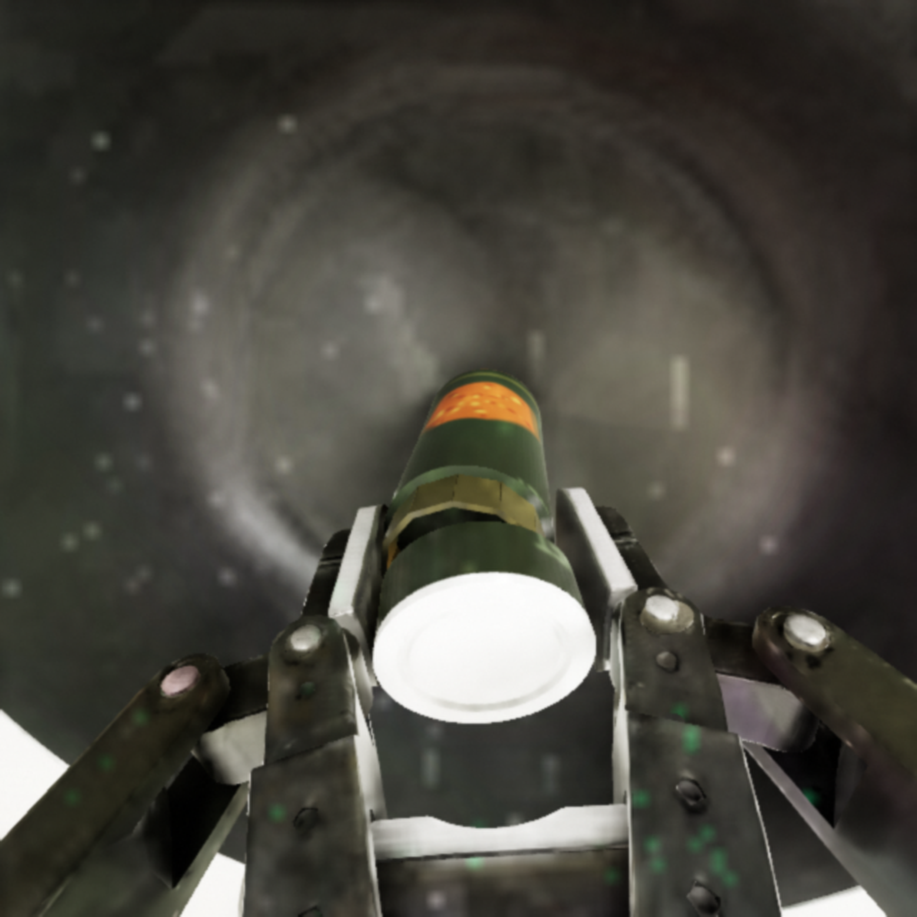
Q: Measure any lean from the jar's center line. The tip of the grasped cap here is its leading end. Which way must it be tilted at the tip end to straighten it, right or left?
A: right

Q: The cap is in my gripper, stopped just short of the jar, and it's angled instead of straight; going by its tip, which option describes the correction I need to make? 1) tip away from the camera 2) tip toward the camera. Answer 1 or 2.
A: 1

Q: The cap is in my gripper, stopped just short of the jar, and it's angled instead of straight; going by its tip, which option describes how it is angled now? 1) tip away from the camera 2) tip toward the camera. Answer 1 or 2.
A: 2

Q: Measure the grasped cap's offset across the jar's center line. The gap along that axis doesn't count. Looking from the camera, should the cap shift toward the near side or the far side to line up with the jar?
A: Near side

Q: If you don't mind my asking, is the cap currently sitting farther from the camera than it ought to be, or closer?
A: farther

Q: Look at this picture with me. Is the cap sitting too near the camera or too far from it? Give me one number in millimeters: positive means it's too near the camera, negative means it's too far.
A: -1.8 mm

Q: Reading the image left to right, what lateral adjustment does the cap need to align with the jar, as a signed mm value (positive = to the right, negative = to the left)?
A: -3.9 mm

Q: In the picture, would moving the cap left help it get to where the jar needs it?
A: Yes

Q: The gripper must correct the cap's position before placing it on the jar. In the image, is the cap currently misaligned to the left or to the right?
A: To the right
